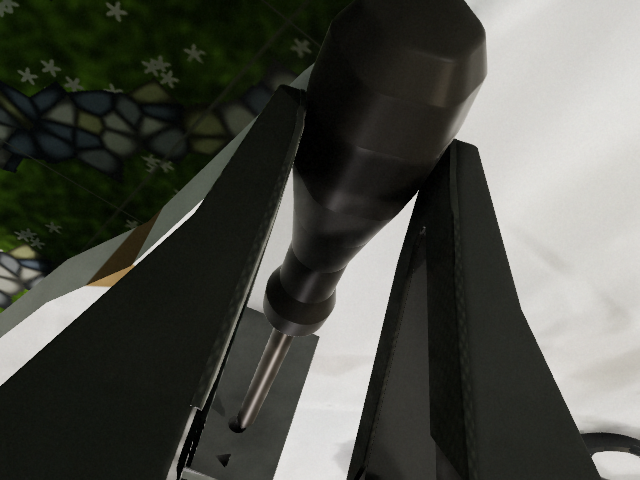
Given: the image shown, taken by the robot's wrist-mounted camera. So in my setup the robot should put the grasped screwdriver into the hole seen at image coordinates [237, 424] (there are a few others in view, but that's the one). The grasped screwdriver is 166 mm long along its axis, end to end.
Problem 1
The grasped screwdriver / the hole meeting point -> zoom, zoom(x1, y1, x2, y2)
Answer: zoom(190, 360, 310, 480)
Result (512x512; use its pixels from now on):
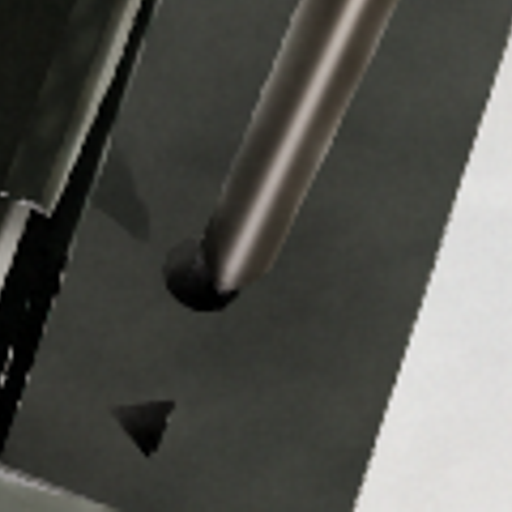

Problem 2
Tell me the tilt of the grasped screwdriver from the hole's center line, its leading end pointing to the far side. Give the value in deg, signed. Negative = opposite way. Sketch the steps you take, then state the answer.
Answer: If it were straight, the grasped screwdriver would be seen about 29° from end-on
It's seen about 21° from end-on
Its back end leans 29 - 21 = 8° to the near side, so its leading end points to the far side
Answer: 8

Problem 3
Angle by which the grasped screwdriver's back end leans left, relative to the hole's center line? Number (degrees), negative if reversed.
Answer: 1

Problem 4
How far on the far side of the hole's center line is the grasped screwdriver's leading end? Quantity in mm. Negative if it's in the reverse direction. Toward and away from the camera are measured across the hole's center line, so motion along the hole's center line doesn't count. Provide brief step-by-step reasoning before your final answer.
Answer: Leading end at (224, 279), hole at (203, 273)
Gap along the axis ≈ 8.9 mm
Pushed straight in, it lands at (200, 331)
Its miss has a component of 53.6 px to the near side
Scale that way ≈ 11.59 px/mm
Offset = 53.6 / 11.59 = 4.6 mm
Answer: -4.6
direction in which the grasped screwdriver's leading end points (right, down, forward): [-0.24, 0.56, 0.79]
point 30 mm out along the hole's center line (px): (291, 84)
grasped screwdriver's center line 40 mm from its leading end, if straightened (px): (354, 5)
